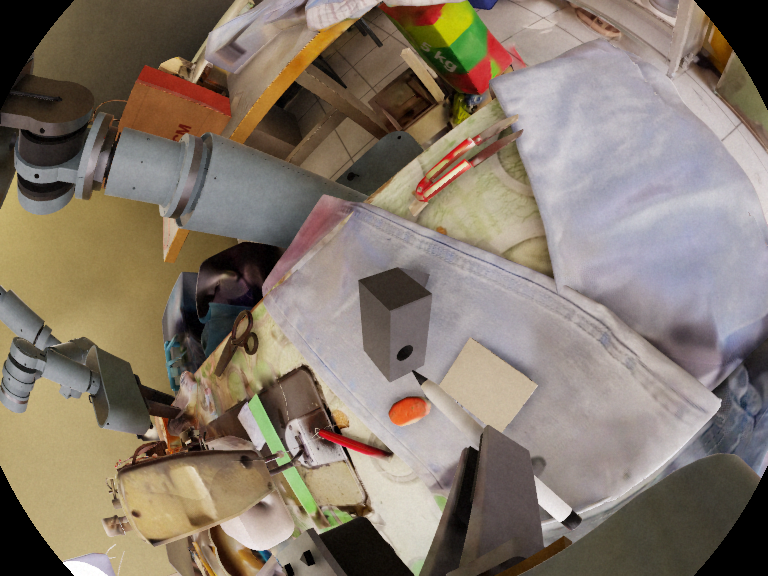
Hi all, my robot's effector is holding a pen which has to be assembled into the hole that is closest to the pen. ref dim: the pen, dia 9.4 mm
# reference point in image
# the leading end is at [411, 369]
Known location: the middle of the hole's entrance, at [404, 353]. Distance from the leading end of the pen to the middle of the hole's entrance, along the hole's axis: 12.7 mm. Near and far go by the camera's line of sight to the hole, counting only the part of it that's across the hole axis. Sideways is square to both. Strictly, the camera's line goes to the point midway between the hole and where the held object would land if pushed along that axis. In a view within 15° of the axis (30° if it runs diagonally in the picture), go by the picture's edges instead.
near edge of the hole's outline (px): [401, 348]
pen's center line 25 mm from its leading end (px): [440, 398]
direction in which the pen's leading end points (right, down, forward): [-0.61, -0.54, 0.58]
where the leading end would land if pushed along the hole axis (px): [400, 357]

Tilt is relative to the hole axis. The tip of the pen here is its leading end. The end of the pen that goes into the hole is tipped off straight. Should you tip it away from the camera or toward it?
away

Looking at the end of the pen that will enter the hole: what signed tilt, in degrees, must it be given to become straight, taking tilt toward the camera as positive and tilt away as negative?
-9°

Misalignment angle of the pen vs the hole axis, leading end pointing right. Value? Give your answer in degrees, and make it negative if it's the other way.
-2

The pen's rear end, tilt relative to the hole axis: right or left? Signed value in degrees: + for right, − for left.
2
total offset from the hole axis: 4 mm
